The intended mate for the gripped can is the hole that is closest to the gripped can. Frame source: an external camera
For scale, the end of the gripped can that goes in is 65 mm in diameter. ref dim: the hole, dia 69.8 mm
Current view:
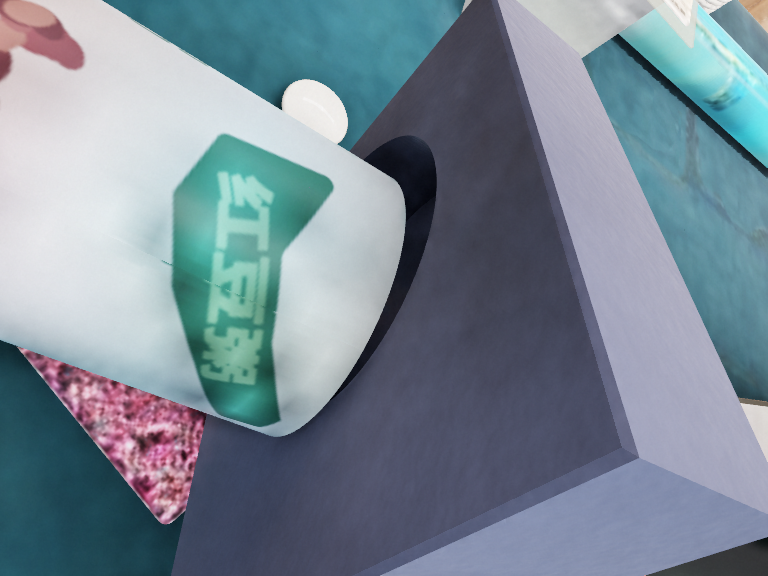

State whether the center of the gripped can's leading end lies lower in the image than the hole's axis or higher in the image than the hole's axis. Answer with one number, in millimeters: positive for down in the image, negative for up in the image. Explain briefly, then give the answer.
Leading end at (320, 299), hole at (340, 270)
Gap along the axis ≈ 0.9 mm
Pushed straight in, it lands at (324, 301)
Its miss has a component of 35.1 px down in the image
Scale that way ≈ 4.3 px/mm
Offset = 35.1 / 4.3 = 8.2 mm
Answer: 8.2
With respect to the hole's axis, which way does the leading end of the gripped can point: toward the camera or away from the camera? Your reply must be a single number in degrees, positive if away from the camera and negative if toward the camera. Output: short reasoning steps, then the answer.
If it were straight, the gripped can would be seen about 69° from end-on
It's seen about 70° from end-on
Its rear end leans 70 - 69 = 1° away from the camera, so its leading end points toward the camera
Answer: -1
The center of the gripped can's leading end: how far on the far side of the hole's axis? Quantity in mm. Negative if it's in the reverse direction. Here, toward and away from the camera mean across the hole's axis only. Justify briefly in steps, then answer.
Leading end at (320, 299), hole at (340, 270)
Gap along the axis ≈ 0.9 mm
Pushed straight in, it lands at (324, 301)
Its miss has a component of 1.4 px away from the camera
Scale that way ≈ 1.57 px/mm
Offset = 1.4 / 1.57 = 0.9 mm
Answer: 0.9
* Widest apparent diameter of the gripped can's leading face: 285 px
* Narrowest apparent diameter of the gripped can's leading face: 100 px
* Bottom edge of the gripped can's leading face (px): (259, 426)
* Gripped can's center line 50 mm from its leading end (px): (105, 198)
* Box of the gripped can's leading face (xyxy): [253, 175, 405, 436]
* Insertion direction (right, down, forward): [0.81, 0.40, 0.44]
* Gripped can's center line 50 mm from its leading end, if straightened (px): (103, 200)
